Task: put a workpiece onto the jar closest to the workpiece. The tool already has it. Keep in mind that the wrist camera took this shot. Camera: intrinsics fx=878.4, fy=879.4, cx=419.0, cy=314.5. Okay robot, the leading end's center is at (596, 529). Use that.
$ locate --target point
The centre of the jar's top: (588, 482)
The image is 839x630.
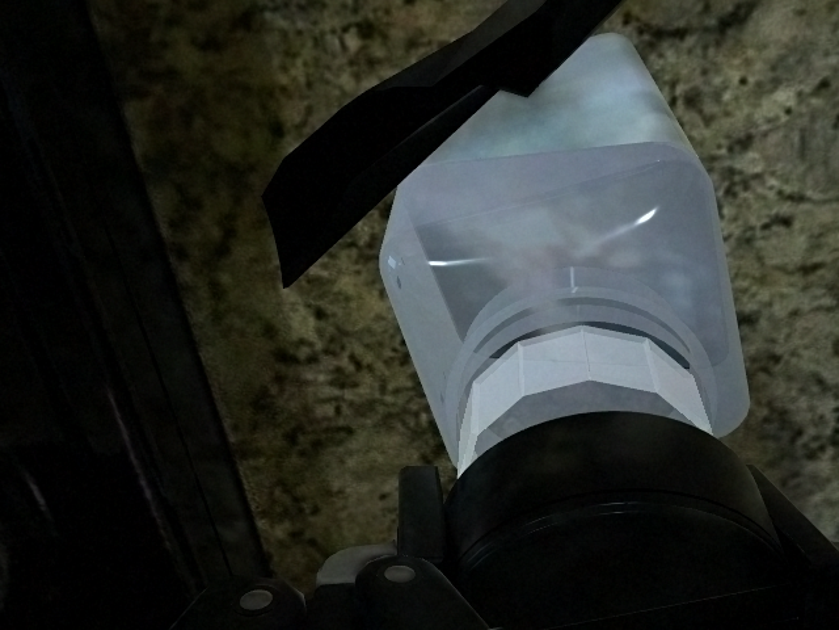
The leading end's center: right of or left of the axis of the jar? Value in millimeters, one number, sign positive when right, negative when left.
+0.4

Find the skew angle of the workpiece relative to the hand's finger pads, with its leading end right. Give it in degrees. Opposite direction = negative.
+2

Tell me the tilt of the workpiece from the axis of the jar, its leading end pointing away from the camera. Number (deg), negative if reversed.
-5

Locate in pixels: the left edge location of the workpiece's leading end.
(440, 549)

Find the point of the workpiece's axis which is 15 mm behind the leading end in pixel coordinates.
(611, 604)

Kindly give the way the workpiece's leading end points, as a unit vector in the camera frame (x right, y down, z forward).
[0.01, -0.57, 0.82]

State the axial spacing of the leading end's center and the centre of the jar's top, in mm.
12.3 mm

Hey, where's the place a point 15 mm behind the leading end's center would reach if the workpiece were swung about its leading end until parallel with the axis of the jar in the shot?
(606, 599)

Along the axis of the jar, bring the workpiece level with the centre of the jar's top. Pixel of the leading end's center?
(590, 481)
